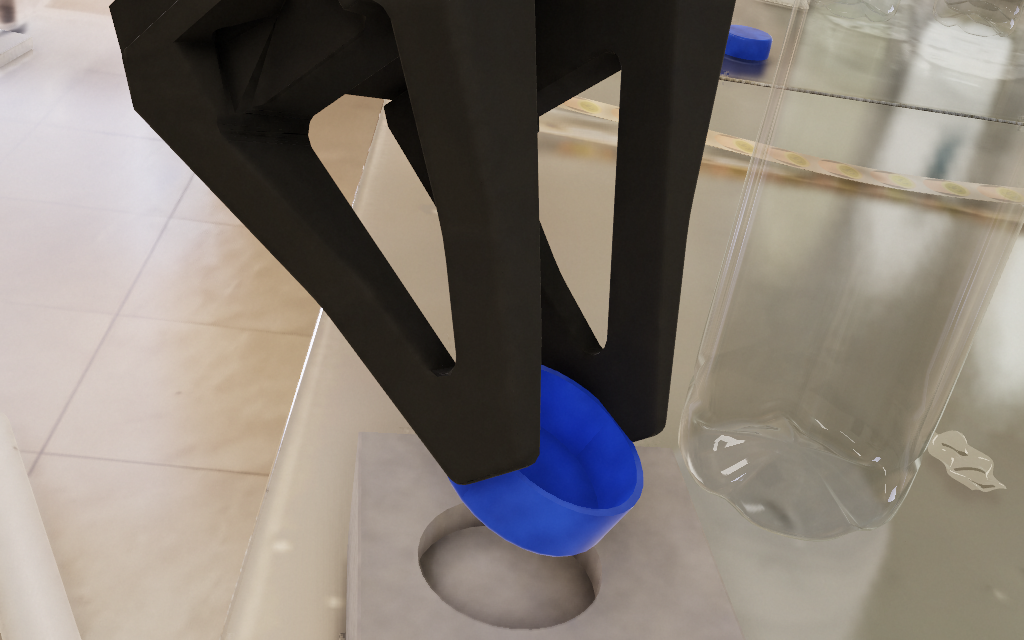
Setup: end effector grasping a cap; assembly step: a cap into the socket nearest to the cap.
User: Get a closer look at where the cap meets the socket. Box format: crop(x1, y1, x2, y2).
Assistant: crop(310, 270, 680, 640)
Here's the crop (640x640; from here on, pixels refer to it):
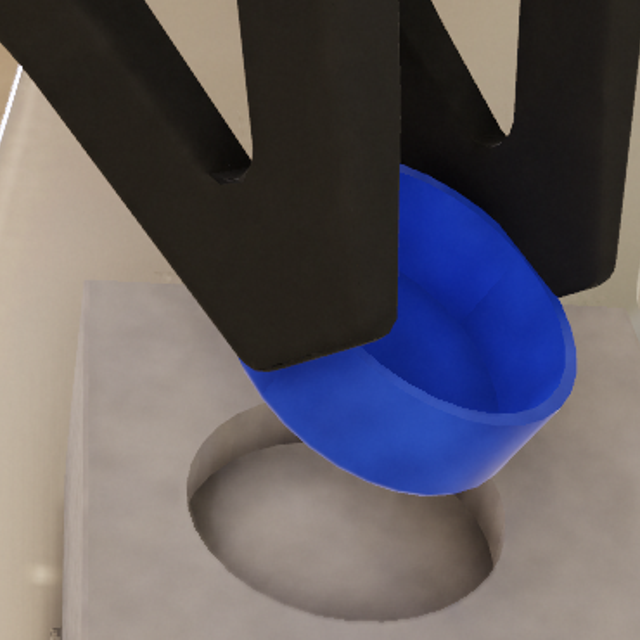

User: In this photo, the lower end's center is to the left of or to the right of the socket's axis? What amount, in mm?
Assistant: left, 0.9 mm

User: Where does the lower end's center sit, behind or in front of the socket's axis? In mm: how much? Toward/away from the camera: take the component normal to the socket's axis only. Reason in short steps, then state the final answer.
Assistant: Lower end at (364, 364), socket at (347, 500)
Gap along the axis ≈ 26.4 mm
Pushed straight in, it lands at (321, 584)
Its miss has a component of 87.2 px toward the viewer
Scale that way ≈ 7.25 px/mm
Offset = 87.2 / 7.25 = 12.0 mm
So: in front, 12.0 mm

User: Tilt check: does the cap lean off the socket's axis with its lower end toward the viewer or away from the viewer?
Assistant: away

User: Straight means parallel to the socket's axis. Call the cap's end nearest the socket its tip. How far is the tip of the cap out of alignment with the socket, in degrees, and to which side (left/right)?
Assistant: 23 degrees, left

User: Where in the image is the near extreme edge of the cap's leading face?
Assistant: (339, 478)

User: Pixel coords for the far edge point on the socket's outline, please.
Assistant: (367, 399)

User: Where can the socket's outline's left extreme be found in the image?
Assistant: (189, 467)

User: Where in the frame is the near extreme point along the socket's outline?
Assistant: (324, 617)

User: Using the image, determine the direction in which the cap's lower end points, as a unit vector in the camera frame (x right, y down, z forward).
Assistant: [-0.52, 0.70, 0.50]
